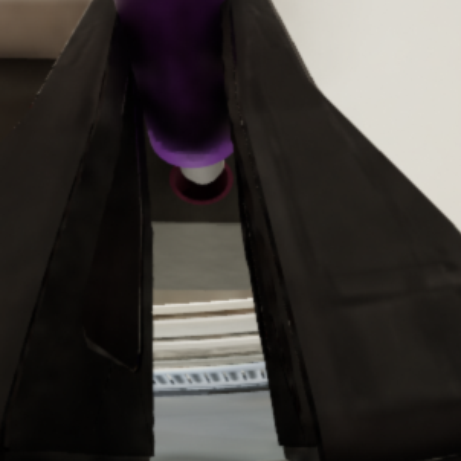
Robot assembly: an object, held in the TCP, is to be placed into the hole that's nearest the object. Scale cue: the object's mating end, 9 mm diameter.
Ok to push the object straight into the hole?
No. Swing the object's tail end 6° to the right, pivoting on its leading end. Shift the object 2.7 mm further from the camera. Then slide it straight in.
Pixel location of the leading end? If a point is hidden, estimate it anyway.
(203, 172)
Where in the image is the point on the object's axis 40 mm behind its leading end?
(179, 28)
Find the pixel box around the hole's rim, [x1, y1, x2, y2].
[174, 156, 228, 200]
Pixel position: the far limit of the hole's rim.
(201, 156)
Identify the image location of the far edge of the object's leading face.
(204, 157)
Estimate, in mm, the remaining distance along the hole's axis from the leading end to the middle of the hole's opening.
6.0 mm
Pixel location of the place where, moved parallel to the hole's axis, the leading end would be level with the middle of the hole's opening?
(203, 188)
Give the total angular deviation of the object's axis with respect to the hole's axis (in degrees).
7°
